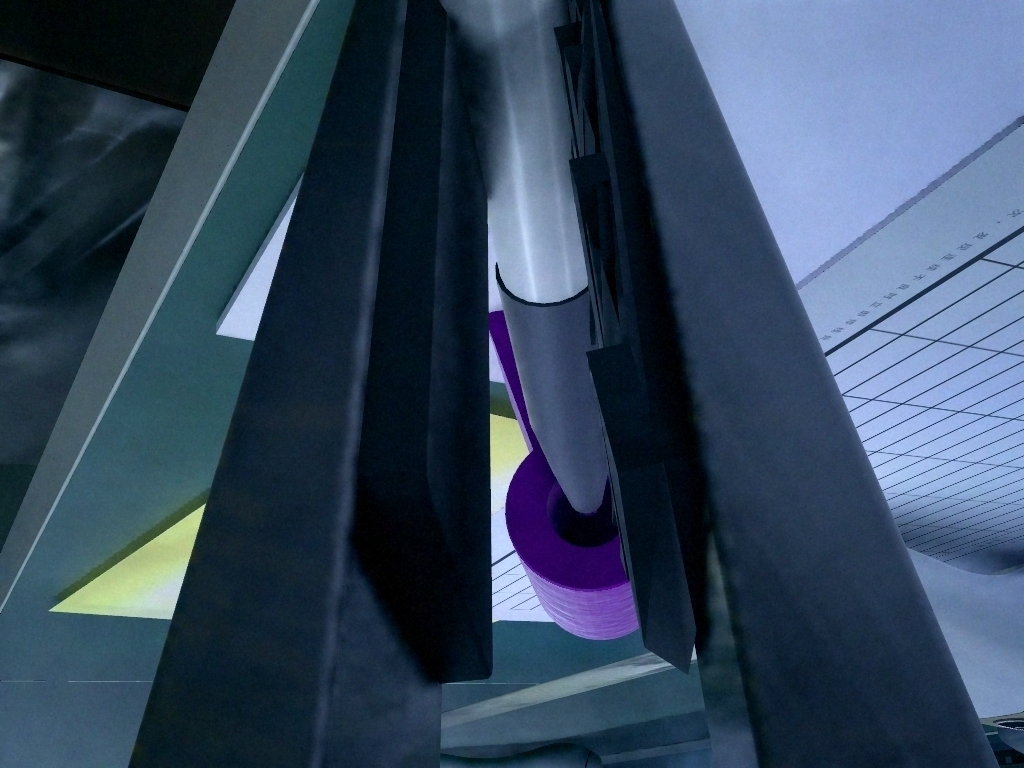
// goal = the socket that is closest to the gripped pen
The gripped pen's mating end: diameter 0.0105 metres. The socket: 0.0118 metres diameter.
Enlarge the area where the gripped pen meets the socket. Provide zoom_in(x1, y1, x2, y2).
zoom_in(420, 330, 710, 620)
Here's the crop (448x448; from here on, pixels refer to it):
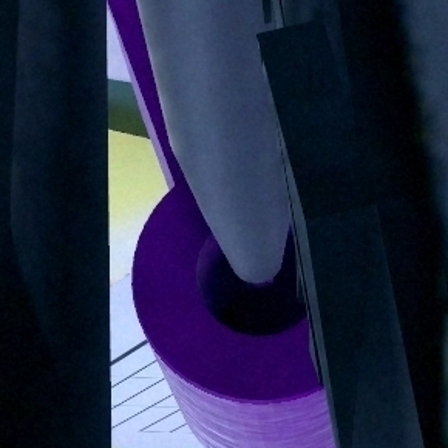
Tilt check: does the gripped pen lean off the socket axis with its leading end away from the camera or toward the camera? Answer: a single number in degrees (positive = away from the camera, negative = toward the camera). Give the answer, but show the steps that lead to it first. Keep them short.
If it were straight, the gripped pen would be seen about 17° from end-on
It's seen about 29° from end-on
Its back end leans 29 - 17 = 12° away from the camera, so its leading end points toward the camera
Final answer: -12
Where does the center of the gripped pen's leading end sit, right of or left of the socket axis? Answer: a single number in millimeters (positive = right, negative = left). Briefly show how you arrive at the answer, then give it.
Leading end at (257, 262), socket at (259, 272)
Gap along the axis ≈ 2.7 mm
Pushed straight in, it lands at (258, 270)
Its miss has a component of 0.7 px left
Scale that way ≈ 10.88 px/mm
Offset = 0.7 / 10.88 = 0.1 mm
Final answer: -0.1
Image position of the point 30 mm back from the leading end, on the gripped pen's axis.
(225, 70)
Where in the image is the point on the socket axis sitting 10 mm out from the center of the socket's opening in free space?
(253, 239)
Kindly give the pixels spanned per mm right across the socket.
10.9
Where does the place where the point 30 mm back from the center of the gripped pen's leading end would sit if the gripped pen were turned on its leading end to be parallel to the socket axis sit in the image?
(235, 140)
